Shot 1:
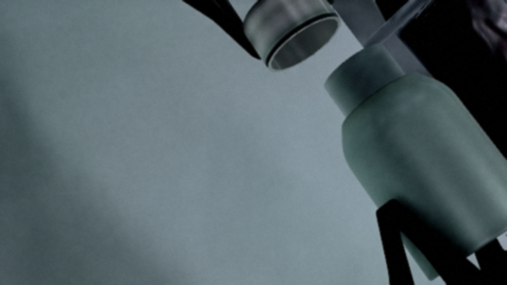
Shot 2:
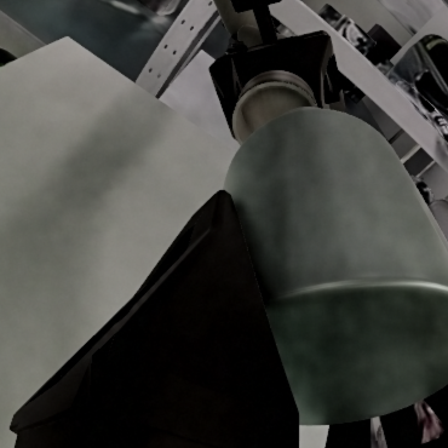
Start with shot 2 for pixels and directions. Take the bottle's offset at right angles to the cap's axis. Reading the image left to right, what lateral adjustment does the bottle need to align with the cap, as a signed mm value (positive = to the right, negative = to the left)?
-16.2 mm

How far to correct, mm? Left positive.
16.2 mm

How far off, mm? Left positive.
-16.2 mm
